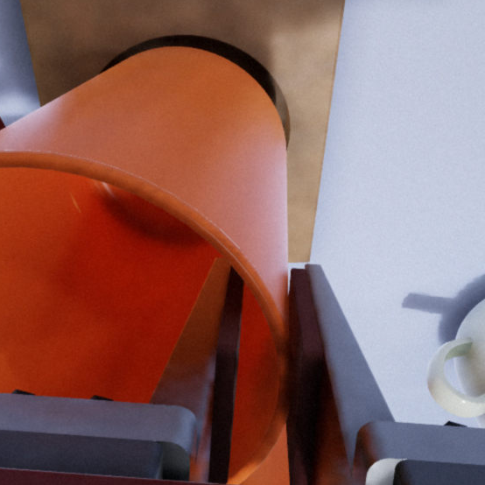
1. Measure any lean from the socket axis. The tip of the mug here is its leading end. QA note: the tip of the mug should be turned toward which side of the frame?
Left
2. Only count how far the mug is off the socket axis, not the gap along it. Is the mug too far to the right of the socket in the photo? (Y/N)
N
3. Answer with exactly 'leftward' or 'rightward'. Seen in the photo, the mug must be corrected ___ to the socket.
rightward
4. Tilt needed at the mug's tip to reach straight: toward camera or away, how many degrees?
Toward, 9.9°
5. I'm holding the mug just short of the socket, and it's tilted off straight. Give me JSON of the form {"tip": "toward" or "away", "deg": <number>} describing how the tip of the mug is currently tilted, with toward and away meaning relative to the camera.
{"tip": "away", "deg": 9.9}
